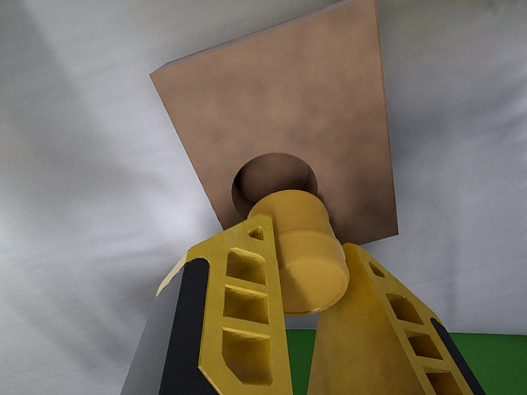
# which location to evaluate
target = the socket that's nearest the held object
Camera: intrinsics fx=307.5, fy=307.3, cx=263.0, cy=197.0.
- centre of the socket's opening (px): (274, 192)
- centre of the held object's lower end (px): (286, 222)
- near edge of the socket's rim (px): (266, 153)
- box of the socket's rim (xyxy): [231, 152, 317, 227]
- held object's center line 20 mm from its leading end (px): (295, 259)
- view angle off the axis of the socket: 30.6°
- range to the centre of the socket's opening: 13.2 cm
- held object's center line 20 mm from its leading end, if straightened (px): (294, 254)
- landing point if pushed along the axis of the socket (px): (283, 209)

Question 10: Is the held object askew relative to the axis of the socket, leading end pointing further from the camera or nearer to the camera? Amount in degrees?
7.1° nearer

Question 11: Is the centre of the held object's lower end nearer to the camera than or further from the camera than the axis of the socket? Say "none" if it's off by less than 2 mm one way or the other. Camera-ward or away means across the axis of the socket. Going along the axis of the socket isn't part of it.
further

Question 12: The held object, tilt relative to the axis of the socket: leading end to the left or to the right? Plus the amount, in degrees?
0.8° left

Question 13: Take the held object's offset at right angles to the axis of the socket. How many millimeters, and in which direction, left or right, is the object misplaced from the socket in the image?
2 mm, right

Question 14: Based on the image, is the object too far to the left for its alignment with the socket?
No
